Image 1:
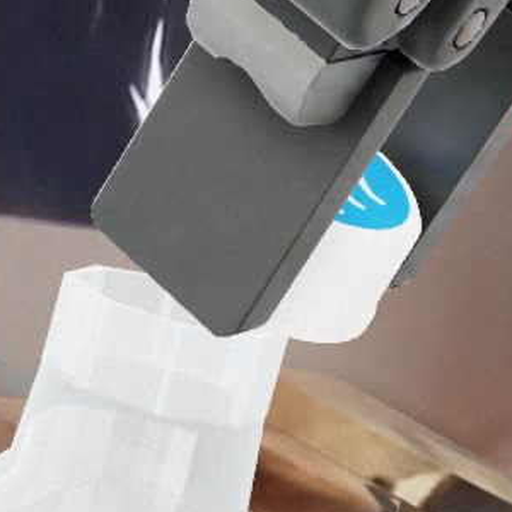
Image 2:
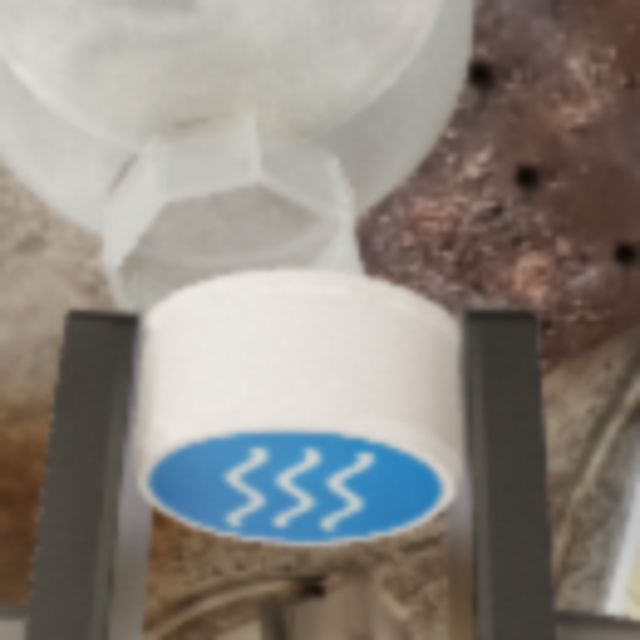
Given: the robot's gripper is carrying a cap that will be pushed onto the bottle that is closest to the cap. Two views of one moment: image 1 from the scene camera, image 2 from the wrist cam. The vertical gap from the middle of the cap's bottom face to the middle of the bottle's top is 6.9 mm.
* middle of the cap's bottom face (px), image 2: (301, 356)
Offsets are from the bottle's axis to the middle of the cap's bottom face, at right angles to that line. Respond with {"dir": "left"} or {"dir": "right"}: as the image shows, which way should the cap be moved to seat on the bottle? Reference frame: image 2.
{"dir": "left"}
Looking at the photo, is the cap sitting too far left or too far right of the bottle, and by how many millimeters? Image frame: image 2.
Too far right, 5.3 mm
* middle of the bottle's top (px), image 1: (177, 301)
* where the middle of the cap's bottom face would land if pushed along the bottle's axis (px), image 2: (294, 310)
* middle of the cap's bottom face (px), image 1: (248, 253)
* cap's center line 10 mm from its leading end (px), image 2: (298, 451)
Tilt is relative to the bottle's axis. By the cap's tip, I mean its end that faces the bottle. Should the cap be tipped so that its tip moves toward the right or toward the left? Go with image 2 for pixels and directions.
Its tip should move toward the left.
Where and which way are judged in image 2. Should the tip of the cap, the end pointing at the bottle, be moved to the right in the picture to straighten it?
No
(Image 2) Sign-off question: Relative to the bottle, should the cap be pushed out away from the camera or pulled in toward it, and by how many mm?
In toward the camera, 4.7 mm
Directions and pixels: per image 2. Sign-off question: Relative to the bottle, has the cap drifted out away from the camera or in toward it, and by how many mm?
Out away from the camera, 4.7 mm
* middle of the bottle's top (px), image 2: (236, 280)
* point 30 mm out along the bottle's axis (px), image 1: (247, 46)
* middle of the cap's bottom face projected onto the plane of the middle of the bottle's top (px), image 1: (232, 311)
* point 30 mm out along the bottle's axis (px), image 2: (259, 512)
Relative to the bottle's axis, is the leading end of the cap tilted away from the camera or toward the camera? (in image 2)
toward
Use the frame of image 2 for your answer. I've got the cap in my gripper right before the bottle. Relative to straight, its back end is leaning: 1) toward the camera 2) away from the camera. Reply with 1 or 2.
2
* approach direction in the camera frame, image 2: [-0.11, -0.52, 0.85]
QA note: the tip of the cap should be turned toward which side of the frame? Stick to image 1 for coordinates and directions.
Right
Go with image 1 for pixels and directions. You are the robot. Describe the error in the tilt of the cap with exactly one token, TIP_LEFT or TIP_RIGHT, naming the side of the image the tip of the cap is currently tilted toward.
TIP_LEFT
